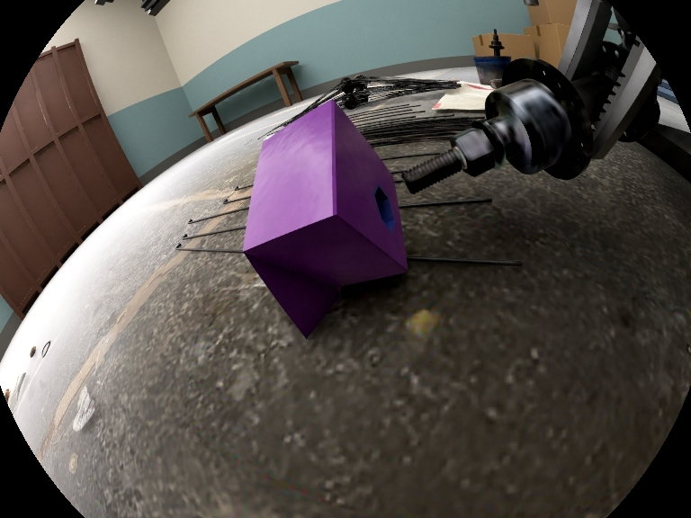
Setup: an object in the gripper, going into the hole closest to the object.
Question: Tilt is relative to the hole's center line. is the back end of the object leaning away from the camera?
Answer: yes

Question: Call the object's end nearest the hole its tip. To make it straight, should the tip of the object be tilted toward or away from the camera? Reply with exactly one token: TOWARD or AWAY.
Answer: AWAY

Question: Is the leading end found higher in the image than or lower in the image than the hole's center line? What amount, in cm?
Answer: Higher, 0.5 cm

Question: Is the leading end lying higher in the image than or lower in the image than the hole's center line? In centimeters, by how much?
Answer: Higher, 0.5 cm

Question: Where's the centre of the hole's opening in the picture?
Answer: [385, 208]

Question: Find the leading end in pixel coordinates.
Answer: [406, 184]

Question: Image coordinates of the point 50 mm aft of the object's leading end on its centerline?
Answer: [535, 122]

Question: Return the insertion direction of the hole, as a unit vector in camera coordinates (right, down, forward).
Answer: [-0.85, 0.23, 0.48]

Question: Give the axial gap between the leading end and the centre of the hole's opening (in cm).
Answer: 0.9 cm

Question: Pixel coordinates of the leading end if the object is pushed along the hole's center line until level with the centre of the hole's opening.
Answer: [378, 194]

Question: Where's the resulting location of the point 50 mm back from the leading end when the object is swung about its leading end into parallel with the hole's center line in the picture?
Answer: [560, 140]
